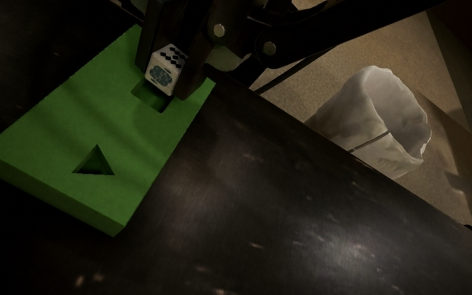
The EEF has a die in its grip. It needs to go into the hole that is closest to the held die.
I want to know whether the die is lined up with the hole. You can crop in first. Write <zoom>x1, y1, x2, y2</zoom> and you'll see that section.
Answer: <zoom>110, 20, 230, 140</zoom>
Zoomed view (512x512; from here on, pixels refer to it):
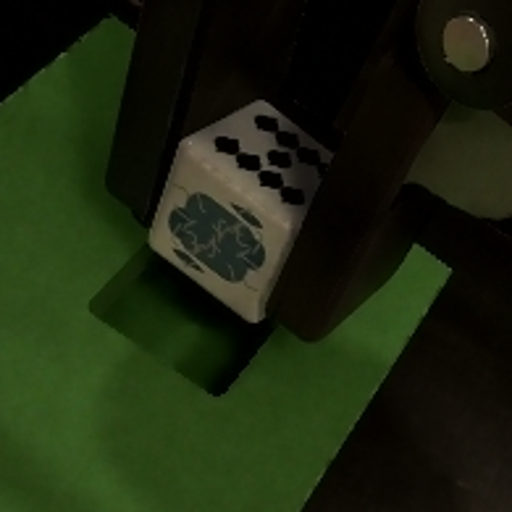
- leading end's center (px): (237, 261)
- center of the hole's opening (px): (192, 308)
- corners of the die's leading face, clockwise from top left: (141, 246), (221, 195), (324, 275), (253, 331)
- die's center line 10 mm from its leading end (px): (261, 199)
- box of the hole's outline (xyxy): [82, 219, 290, 401]
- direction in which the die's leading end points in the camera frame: [-0.47, 0.54, 0.70]
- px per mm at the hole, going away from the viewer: 6.4
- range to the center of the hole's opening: 14.8 cm
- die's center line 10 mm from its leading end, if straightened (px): (263, 209)
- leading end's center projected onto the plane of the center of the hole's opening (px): (220, 294)
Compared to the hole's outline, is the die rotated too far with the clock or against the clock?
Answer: with
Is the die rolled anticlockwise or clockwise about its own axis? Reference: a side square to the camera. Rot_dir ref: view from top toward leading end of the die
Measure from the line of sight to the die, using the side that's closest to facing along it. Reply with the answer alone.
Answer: clockwise
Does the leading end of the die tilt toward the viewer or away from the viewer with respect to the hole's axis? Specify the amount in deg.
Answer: toward, 8°
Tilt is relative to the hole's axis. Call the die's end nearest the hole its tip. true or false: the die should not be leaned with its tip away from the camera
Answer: false
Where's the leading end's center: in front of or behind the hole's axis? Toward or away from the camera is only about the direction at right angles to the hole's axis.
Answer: behind
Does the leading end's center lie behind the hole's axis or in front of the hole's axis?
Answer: behind
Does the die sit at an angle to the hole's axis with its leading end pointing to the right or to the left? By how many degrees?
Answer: right, 4°
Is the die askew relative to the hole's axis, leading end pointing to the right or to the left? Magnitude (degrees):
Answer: right, 4°
